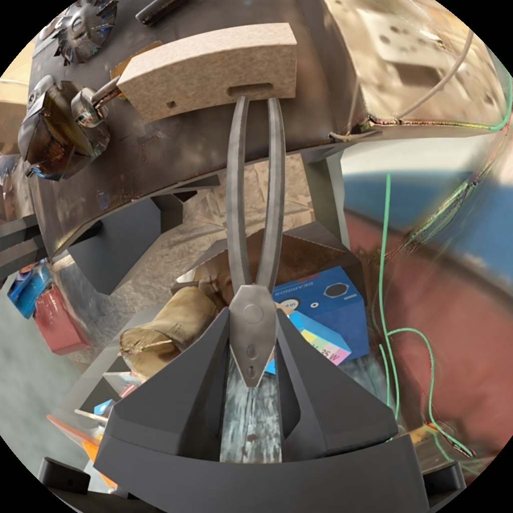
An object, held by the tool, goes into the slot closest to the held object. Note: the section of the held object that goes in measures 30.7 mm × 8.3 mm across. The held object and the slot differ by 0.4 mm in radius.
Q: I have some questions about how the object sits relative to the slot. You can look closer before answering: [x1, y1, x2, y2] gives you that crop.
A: [120, 20, 380, 280]
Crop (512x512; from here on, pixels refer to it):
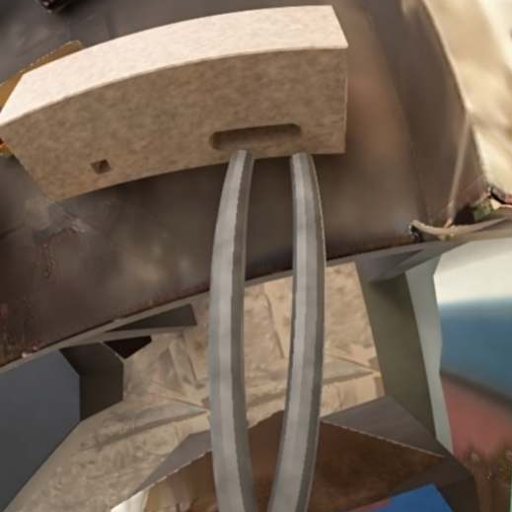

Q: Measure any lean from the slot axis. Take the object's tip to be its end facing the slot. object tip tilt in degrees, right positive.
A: 4

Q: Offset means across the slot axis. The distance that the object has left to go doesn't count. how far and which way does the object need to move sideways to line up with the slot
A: 4.9 mm left

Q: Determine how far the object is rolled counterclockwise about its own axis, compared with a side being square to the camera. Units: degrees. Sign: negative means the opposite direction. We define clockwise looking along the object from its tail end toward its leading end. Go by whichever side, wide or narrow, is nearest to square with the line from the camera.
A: -1

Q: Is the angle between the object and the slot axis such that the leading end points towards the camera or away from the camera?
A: Towards

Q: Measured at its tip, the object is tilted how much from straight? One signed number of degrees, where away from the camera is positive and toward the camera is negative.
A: -7°

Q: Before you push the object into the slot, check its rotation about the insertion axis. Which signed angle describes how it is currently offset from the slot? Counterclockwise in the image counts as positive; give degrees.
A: -8°
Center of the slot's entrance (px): (255, 136)
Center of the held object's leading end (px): (272, 157)
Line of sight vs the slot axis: 38°
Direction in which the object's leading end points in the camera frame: [0.03, -1.00, 0.01]
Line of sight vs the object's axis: 48°
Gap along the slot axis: 11.4 mm
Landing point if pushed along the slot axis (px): (270, 136)
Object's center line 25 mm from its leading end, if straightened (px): (275, 212)
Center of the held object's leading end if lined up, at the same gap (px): (256, 157)
